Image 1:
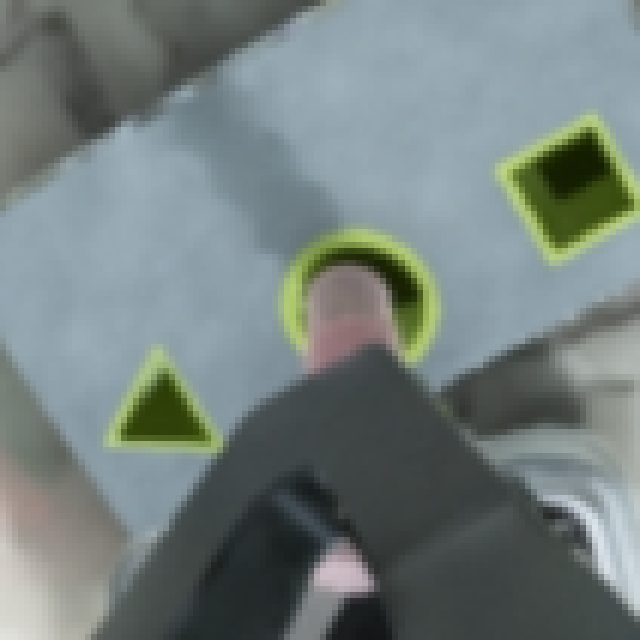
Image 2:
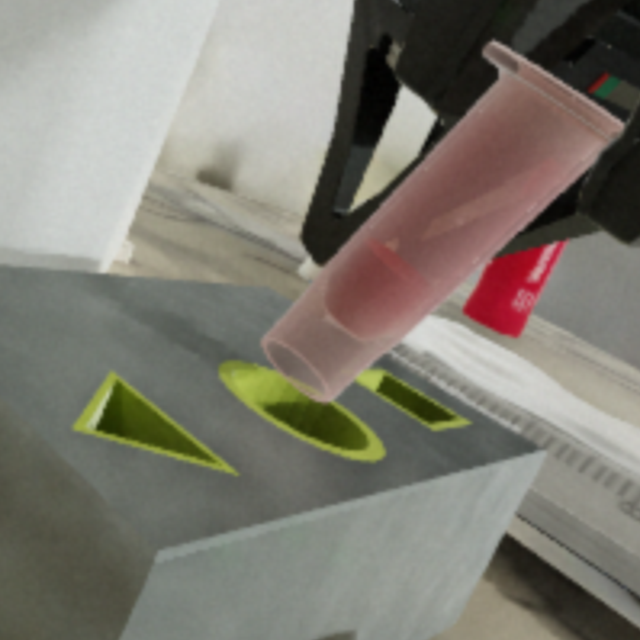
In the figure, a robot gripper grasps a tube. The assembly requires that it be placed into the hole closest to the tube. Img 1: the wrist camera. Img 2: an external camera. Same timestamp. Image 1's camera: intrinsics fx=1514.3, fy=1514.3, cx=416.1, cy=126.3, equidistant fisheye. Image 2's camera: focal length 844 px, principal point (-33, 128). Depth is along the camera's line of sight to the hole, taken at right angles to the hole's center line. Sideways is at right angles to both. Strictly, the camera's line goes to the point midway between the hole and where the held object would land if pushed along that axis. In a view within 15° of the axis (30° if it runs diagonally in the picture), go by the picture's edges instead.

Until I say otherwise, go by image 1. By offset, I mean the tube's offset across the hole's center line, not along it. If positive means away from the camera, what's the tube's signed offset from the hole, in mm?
-1.3 mm
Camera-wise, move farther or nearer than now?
Farther
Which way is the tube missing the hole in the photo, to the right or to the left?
It's missing it to the left.
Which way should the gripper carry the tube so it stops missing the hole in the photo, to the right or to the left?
It should carry it to the right.
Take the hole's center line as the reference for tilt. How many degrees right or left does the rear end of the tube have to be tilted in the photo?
15.4° left.
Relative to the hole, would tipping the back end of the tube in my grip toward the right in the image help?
No
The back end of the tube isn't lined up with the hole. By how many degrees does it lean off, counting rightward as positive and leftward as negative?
+15.4°
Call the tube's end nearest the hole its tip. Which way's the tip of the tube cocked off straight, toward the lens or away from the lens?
Toward
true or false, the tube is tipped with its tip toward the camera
true
